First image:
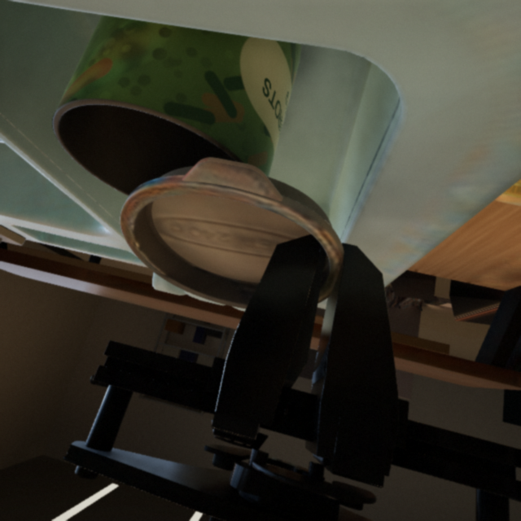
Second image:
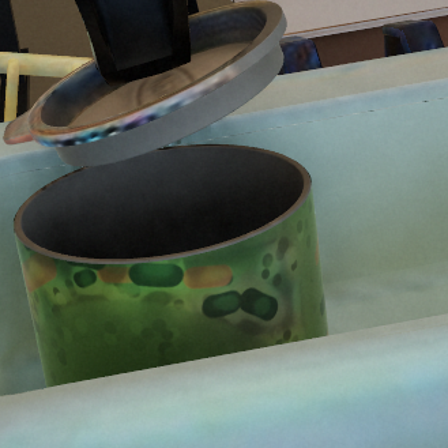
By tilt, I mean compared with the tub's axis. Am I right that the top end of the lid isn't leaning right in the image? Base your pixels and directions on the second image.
Yes

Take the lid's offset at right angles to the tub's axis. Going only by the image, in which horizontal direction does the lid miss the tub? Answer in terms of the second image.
Rightward

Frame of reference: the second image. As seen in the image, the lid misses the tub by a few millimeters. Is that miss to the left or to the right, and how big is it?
To the right, 4.4 mm

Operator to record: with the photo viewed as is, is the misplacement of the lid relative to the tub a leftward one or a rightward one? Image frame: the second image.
Rightward

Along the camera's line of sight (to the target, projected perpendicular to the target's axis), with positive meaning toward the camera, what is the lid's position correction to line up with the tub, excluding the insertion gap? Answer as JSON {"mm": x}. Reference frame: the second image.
{"mm": 26.5}

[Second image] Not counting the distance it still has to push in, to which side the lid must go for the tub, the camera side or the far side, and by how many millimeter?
To the camera side, 26.5 mm.
